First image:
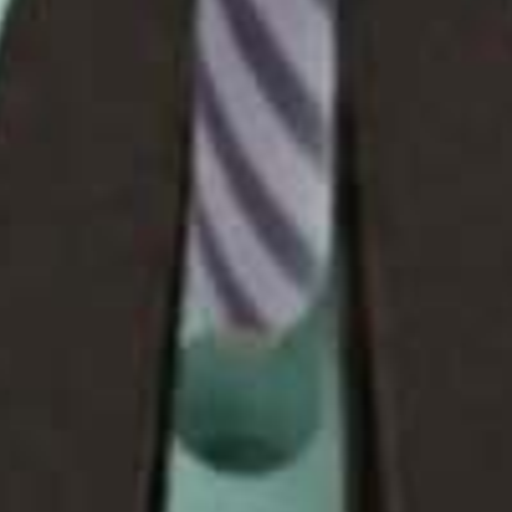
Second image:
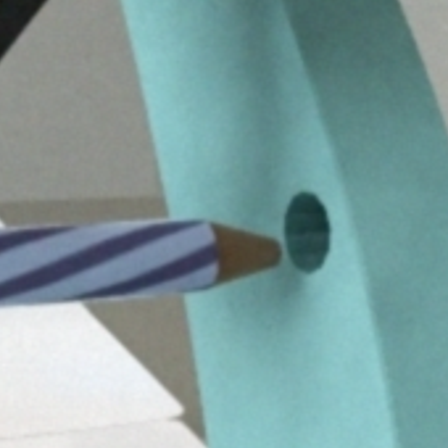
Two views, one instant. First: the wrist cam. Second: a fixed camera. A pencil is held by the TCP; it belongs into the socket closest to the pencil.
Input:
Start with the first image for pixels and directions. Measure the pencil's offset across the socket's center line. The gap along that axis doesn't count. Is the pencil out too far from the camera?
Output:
Yes

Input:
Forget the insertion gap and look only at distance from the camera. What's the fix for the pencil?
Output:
Move it toward the camera.

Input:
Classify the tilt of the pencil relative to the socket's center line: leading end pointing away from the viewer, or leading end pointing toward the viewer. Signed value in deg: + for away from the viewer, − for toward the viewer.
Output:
1

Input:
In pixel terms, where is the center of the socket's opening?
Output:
[243, 397]

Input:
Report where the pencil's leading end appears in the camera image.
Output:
[246, 334]

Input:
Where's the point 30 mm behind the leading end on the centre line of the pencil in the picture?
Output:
[256, 56]

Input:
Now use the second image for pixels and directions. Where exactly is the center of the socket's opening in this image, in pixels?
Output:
[306, 232]

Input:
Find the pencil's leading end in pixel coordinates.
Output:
[275, 252]

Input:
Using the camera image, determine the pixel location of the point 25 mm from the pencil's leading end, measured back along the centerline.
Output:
[52, 267]

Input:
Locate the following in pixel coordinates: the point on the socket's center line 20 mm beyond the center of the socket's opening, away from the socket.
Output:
[139, 245]

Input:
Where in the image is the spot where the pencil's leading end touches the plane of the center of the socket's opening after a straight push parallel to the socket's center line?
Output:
[304, 249]

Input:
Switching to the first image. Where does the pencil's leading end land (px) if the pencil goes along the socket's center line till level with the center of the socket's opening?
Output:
[245, 366]
